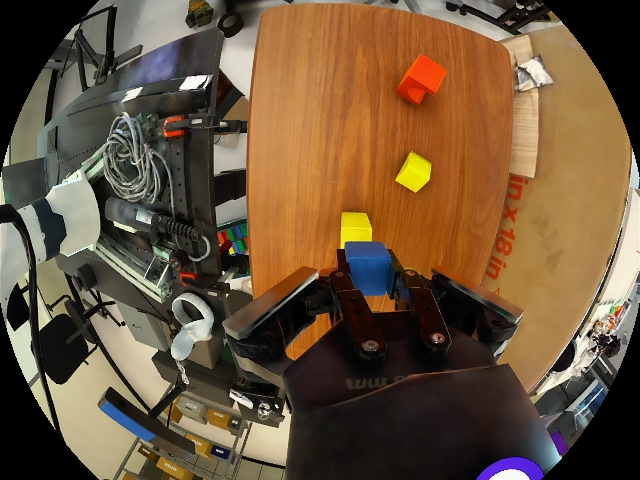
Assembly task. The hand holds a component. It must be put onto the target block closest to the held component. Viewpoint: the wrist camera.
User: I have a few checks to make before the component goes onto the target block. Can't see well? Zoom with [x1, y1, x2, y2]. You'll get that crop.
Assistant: [330, 200, 430, 300]
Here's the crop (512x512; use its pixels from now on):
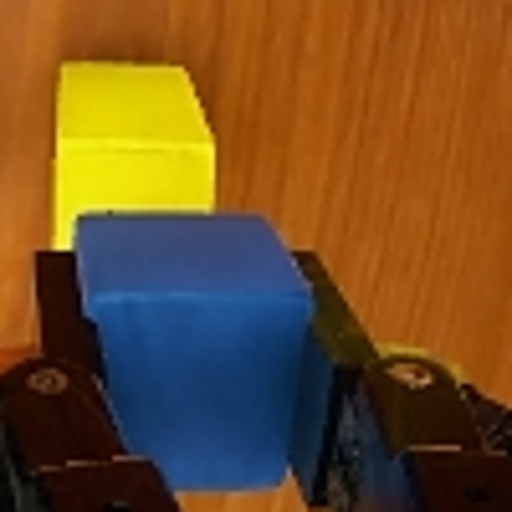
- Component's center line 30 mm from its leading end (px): (192, 397)
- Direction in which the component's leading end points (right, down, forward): [0.04, -0.35, 0.94]
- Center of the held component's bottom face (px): (162, 300)
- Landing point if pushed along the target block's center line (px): (149, 216)
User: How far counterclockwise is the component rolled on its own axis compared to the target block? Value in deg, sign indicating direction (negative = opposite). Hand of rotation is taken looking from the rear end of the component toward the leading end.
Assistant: -1
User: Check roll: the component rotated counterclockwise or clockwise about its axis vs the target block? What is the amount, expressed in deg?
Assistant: Clockwise, 1°
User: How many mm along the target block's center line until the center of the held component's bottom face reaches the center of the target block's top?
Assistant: Unclear from this far: about 20 to 42 mm. A closer look would settle it.
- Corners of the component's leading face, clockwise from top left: (71, 205), (268, 210), (246, 386), (60, 384)
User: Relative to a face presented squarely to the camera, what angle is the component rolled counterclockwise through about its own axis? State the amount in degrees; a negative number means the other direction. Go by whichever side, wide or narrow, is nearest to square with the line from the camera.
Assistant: -20
